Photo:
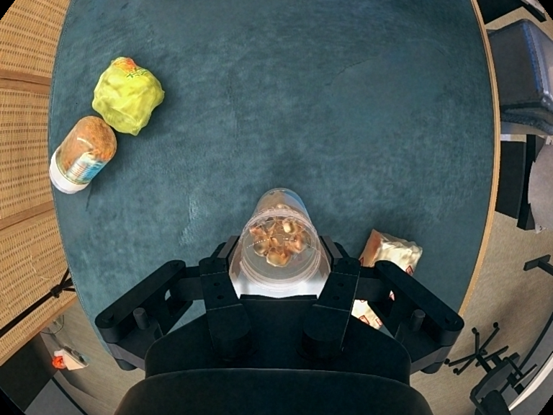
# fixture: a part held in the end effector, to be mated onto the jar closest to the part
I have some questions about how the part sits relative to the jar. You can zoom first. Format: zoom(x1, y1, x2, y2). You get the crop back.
zoom(180, 170, 350, 340)
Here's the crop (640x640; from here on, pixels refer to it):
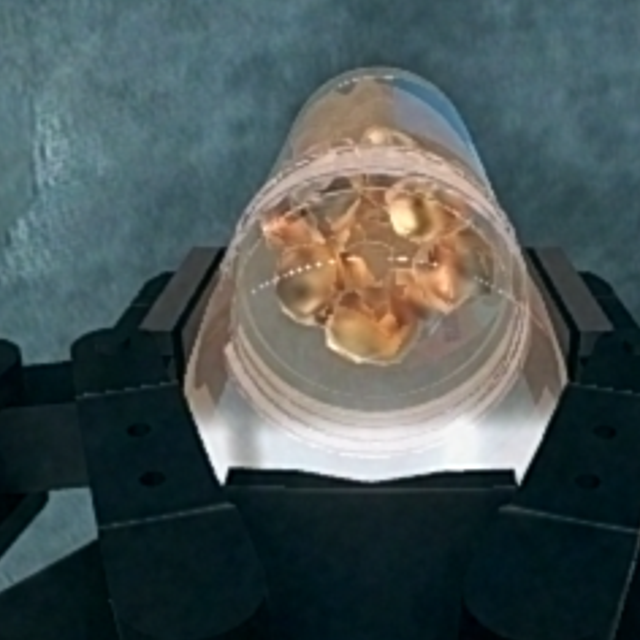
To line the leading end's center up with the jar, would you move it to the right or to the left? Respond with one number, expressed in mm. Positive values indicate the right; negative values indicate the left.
-0.6
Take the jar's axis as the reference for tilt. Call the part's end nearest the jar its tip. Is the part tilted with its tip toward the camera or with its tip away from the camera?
It's tilted 6° with its tip toward the camera.
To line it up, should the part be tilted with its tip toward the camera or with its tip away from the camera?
Tilt it 6° with its tip away from the camera.
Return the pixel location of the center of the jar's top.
x=373, y=324
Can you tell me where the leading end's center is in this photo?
x=376, y=364
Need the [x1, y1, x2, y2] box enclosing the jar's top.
[211, 166, 536, 459]
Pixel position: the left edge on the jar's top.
x=210, y=318
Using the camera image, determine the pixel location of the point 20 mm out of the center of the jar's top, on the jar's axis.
x=371, y=383
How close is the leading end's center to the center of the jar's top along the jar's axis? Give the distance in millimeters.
13.3 mm
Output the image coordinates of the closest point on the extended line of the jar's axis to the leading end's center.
x=372, y=362
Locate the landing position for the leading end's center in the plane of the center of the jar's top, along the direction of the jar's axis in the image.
x=377, y=326
